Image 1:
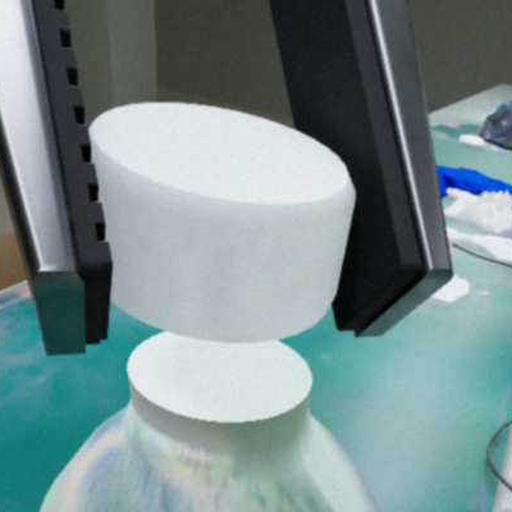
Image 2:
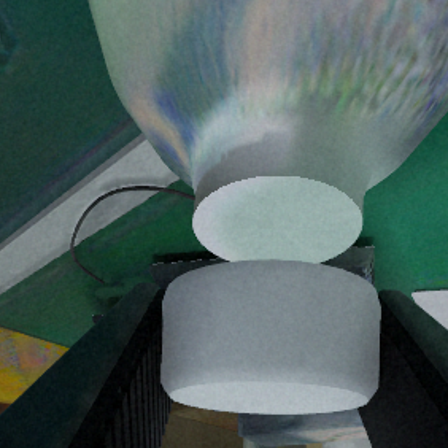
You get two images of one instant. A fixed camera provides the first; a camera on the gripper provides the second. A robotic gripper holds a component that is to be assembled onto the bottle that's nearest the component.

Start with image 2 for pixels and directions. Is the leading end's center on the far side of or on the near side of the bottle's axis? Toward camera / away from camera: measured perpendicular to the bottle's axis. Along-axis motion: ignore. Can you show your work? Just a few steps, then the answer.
Image 2: leading end at x=270, y=300, bottle at x=276, y=228
Image 1: leading end at x=217, y=274, bottle at x=222, y=368
Let g be the gap along the axis, d the offset away from image 2's camera, and s the offset to the right in image 2
s ≈ -0.8 mm
In image 2 it looks 11.6 mm out along the axis: 0.85 g + 0.53 d = 11.6
In image 1 it looks 13.7 mm out along the axis: 0.86 g - 0.48 d + 0.18 s = 13.7
Solving: g = 14.9 mm, d = -2.1 mm
Final answer: near side

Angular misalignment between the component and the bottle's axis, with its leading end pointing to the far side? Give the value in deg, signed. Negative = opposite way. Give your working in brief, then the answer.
If it were straight, the component would be seen about 65° from end-on
It's seen about 71° from end-on
Its rear end leans 71 - 65 = 6° to the far side, so its leading end points to the near side
Final answer: -6

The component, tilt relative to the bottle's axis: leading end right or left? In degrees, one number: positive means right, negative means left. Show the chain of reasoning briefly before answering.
Leading end at x=270, y=300
10 mm back along its center line: x=269, y=358
If it were straight, that would be at x=269, y=356
The difference has a component of 0.1 px left
At about 6.11 px/mm, that's 0.1 / 6.11 = 0.0 mm
Its rear end leans asin(0.0 / 10) = 0° that way
Final answer: 0
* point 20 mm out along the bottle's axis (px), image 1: x=228, y=244
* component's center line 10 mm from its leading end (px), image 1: x=222, y=204
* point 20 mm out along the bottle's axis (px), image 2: x=274, y=333
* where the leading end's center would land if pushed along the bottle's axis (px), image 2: x=272, y=222
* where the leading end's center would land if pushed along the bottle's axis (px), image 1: x=213, y=362

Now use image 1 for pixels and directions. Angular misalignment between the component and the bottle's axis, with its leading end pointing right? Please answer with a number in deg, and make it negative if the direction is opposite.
-2

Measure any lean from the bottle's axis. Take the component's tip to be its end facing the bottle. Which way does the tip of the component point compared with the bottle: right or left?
Left
